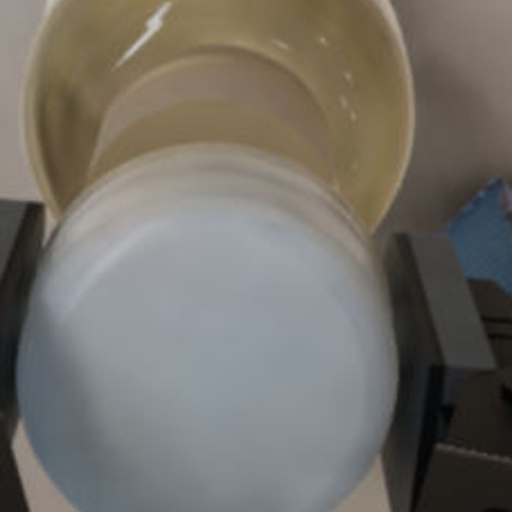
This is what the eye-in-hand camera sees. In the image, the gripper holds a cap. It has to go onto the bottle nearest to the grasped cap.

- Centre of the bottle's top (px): (210, 223)
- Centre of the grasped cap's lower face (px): (210, 316)
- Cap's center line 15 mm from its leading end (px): (208, 367)
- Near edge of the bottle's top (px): (219, 99)
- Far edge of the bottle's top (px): (202, 343)
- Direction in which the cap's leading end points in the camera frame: [-0.05, -0.17, 0.98]
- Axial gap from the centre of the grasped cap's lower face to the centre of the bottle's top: 35 mm
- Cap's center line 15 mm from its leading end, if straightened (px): (206, 378)
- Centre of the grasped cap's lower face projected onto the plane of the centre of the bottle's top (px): (218, 202)

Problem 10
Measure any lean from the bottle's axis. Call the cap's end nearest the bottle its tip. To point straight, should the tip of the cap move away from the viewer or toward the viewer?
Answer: toward

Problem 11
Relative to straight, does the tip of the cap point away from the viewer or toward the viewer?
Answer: away

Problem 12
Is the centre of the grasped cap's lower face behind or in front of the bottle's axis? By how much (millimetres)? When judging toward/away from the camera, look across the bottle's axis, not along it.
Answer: 3 mm in front

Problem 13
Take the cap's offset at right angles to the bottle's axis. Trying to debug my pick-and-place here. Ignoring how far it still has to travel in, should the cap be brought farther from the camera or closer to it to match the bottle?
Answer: Farther
